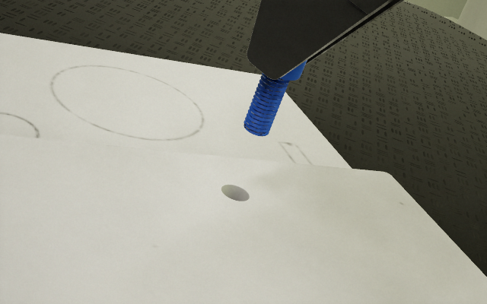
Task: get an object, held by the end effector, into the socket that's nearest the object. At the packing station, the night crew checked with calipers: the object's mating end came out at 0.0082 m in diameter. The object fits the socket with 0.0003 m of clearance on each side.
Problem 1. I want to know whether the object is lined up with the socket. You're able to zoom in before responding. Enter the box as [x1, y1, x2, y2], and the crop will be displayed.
[170, 30, 340, 200]
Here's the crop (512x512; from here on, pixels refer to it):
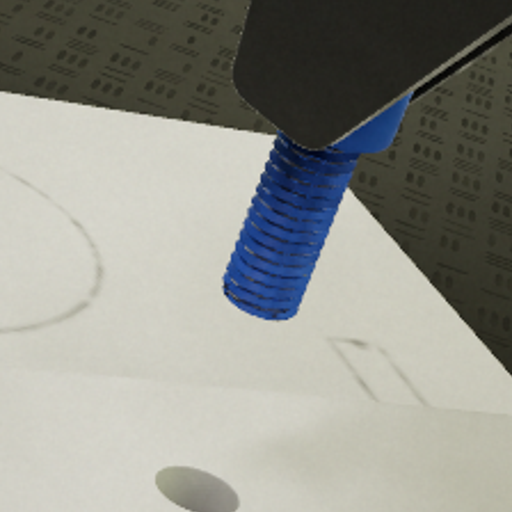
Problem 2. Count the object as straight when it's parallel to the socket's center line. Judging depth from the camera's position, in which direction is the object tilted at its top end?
Toward the camera's position
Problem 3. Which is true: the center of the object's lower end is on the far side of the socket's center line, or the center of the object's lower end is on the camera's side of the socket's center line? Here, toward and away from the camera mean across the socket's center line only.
far side
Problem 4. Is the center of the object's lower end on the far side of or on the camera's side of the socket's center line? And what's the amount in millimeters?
far side, 1 mm
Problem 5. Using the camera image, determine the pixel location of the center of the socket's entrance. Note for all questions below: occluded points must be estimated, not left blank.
[197, 489]
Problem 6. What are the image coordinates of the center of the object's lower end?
[258, 297]
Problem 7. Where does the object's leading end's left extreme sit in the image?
[219, 282]
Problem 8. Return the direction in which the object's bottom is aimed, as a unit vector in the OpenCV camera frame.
[-0.31, 0.81, 0.49]
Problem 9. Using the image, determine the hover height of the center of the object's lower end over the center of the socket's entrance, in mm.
22 mm
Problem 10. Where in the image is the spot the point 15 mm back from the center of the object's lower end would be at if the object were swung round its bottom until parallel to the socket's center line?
[308, 163]
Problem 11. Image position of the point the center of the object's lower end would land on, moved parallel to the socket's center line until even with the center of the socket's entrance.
[191, 480]
